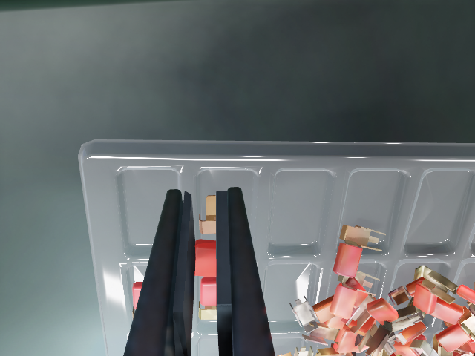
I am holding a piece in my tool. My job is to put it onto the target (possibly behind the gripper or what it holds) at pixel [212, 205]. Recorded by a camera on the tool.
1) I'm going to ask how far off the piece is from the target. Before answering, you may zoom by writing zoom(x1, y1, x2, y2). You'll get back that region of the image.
zoom(160, 160, 280, 280)
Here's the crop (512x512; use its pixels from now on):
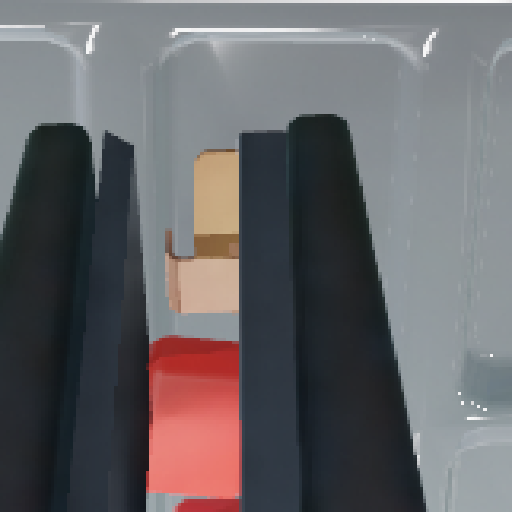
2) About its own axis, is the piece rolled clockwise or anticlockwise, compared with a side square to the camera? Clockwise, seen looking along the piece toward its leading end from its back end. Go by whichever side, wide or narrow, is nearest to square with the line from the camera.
Clockwise
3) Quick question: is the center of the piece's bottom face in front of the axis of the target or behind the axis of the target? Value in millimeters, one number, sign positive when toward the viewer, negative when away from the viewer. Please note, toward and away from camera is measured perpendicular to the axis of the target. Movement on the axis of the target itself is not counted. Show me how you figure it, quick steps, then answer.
Leading end at [198, 393], target at [222, 194]
Gap along the axis ≈ 22.5 mm
Pushed straight on, it lands at [195, 210]
Its miss has a component of 16.0 px away from the viewer
Scale that way ≈ 10.45 px/mm
Offset = 16.0 / 10.45 = 1.5 mm
Answer: -1.5
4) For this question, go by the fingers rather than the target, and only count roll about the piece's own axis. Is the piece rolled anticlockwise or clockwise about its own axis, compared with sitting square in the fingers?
Clockwise
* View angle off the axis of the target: 34°
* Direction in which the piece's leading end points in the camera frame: [-0.04, -0.53, 0.85]
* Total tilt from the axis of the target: 2°
